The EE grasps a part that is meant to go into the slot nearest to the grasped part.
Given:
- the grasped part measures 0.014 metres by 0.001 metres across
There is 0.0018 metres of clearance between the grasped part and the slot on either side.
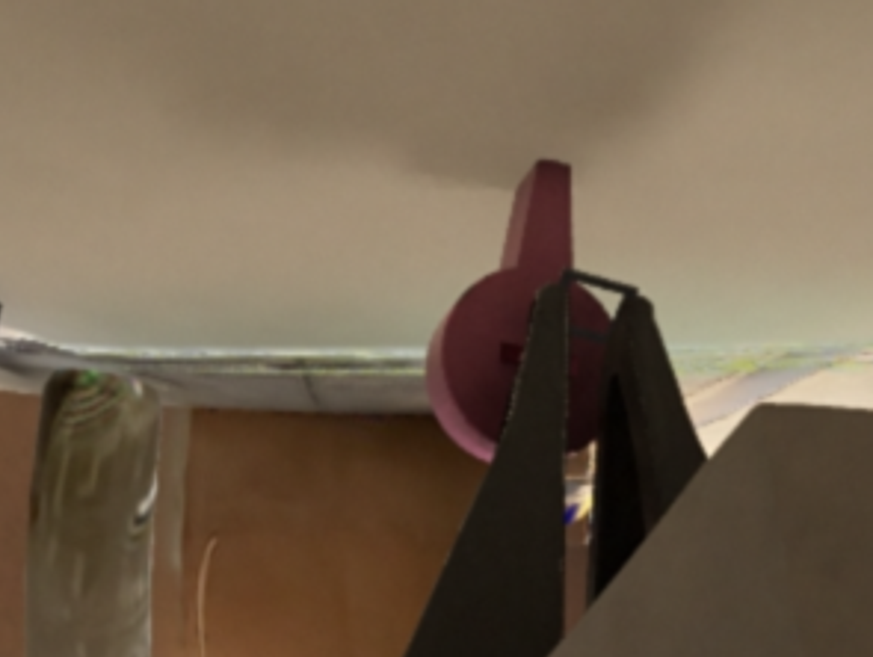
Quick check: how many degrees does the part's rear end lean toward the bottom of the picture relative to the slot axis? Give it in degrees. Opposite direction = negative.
-15
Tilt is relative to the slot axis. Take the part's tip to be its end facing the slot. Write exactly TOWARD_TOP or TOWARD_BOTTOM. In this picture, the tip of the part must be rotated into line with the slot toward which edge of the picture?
TOWARD_TOP
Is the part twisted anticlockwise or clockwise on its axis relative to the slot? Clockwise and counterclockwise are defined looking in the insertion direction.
Clockwise
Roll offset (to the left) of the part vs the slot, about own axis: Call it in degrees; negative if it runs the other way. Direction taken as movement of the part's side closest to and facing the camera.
+12
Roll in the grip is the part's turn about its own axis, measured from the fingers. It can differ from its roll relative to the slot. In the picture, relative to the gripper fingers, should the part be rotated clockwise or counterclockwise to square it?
It should be rotated counterclockwise.
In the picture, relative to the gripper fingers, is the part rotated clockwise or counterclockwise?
It's rotated clockwise.
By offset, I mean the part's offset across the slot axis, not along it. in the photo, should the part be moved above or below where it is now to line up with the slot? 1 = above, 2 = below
2
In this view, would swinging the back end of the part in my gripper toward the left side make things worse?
Yes
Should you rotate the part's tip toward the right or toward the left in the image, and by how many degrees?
Toward the left, 11°
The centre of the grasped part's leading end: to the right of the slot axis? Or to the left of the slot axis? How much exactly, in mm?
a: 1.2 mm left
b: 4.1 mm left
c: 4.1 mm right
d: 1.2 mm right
c
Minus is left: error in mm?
4.1 mm
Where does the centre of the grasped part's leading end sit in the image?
[578, 335]
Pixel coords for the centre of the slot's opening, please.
[539, 359]
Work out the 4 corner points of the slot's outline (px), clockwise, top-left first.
[501, 341], [577, 356], [576, 376], [499, 362]
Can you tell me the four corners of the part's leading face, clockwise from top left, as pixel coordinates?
[545, 323], [612, 342], [611, 346], [544, 327]
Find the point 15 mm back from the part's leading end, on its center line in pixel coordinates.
[596, 292]
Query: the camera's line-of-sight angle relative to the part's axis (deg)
35°
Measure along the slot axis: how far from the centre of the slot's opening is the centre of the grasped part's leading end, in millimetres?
11.1 mm
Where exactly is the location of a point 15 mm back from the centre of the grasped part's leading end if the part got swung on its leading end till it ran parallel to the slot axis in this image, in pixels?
[612, 312]
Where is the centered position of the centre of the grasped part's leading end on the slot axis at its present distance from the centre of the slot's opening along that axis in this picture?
[559, 345]
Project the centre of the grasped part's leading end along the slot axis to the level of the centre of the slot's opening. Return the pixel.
[557, 349]
